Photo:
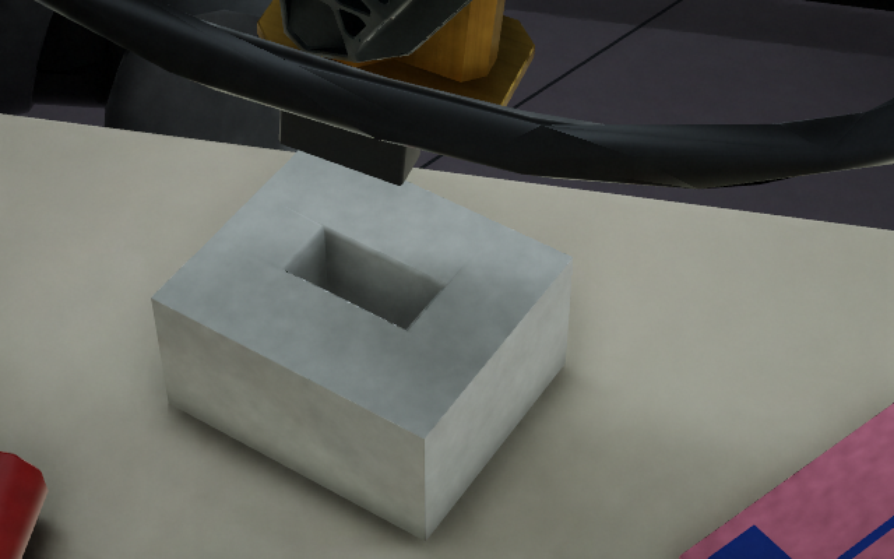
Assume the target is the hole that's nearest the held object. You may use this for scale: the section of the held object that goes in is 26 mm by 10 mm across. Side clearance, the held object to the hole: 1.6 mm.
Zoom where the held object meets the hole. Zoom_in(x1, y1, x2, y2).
zoom_in(170, 0, 540, 370)
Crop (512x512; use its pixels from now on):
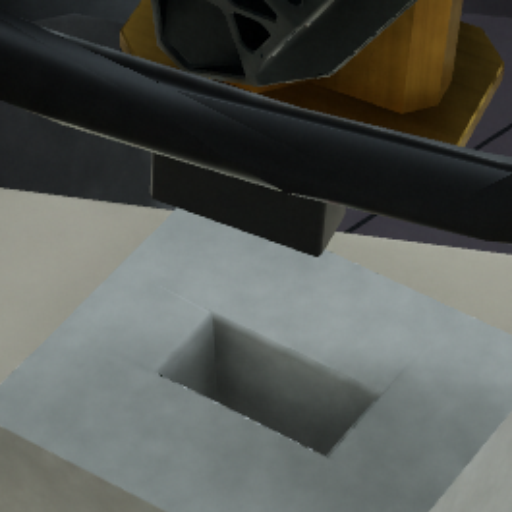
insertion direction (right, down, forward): [0.00, 0.67, 0.74]
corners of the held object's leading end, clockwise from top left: [177, 156], [346, 215], [319, 263], [147, 201]
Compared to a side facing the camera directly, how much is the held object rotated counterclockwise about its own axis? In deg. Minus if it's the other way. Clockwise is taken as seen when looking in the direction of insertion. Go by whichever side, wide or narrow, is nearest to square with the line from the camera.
-21
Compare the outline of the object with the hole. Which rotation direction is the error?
Counterclockwise
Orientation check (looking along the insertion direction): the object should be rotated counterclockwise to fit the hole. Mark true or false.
False
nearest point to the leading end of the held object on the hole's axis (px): [260, 230]
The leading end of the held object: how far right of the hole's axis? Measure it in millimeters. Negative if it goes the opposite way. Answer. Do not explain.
-1.8
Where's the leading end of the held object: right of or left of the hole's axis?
left
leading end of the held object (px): [247, 208]
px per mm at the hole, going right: 6.8
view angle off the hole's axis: 42°
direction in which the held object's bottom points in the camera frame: [-0.08, 0.64, 0.77]
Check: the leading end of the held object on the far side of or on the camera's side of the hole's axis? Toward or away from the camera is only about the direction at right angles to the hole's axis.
far side
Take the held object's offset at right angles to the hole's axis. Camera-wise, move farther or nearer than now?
Nearer
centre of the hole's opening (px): [267, 382]
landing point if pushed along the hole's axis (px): [254, 361]
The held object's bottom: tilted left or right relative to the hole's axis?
left
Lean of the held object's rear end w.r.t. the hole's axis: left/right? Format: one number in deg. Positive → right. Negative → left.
4
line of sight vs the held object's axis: 44°
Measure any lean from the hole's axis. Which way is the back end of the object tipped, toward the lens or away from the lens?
Toward the lens
